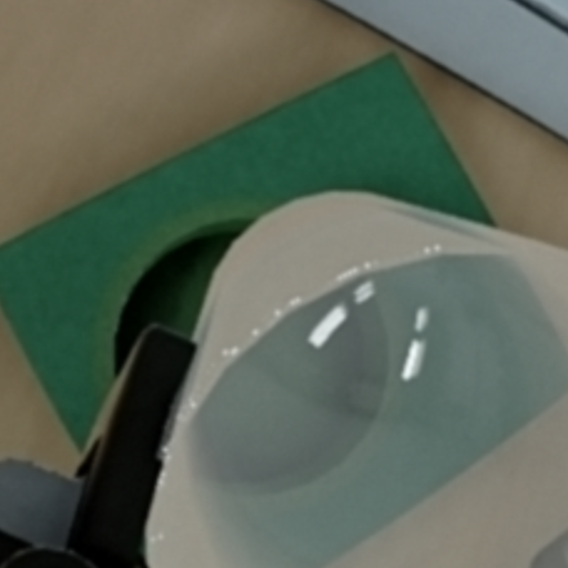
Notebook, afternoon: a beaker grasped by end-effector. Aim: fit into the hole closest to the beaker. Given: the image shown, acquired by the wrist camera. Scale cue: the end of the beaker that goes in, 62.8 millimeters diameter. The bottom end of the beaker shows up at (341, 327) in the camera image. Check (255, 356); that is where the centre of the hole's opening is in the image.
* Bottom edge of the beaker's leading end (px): (332, 450)
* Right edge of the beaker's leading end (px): (471, 331)
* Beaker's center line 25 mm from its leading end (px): (363, 369)
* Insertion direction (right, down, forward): [-0.28, 0.27, 0.92]
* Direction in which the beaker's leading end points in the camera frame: [-0.17, -0.10, 0.98]
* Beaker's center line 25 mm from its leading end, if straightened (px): (378, 320)
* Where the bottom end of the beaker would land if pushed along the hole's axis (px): (320, 331)

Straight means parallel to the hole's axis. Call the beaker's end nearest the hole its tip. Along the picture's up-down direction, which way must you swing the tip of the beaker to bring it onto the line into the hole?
Downward

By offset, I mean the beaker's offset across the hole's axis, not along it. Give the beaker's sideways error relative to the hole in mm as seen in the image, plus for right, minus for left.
+15.7 mm

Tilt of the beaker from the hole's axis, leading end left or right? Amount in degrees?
5 deg right

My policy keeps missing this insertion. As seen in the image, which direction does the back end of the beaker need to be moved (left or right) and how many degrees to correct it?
Right, 5 degrees

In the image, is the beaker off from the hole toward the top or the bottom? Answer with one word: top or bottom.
top
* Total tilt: 22 deg
